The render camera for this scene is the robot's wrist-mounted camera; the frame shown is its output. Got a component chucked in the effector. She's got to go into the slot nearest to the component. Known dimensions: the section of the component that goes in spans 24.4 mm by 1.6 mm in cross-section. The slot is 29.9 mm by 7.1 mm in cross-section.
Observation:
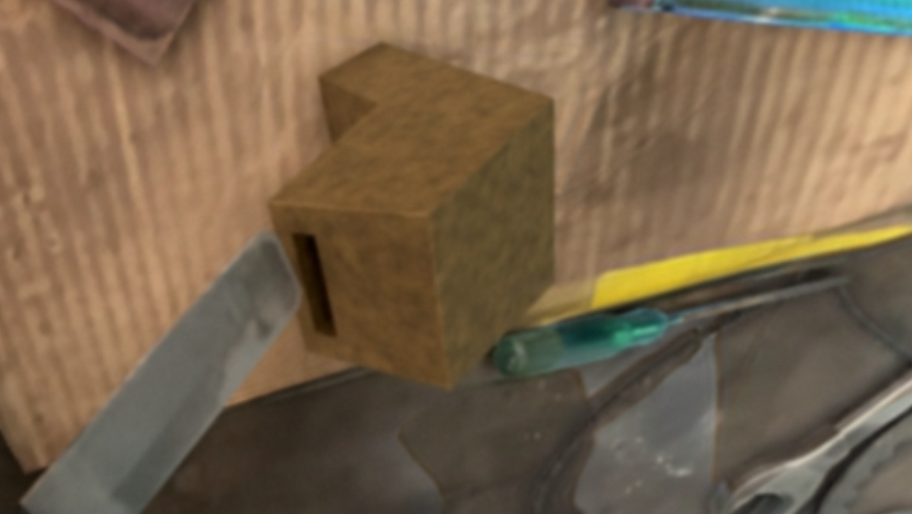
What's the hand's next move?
Swing the component's tail end 7° up in the image and 2° farther from the camera, pivoting on its leading end. Turn it 8° clockwise, as seen from its tail end. Shift the component 9.1 mm down in the image and 3.8 mm farther from the camera. Then guide it straight in.
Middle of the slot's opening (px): (315, 287)
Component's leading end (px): (287, 261)
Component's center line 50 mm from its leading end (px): (165, 409)
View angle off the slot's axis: 54°
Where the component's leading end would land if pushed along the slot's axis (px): (298, 252)
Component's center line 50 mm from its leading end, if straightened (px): (142, 391)
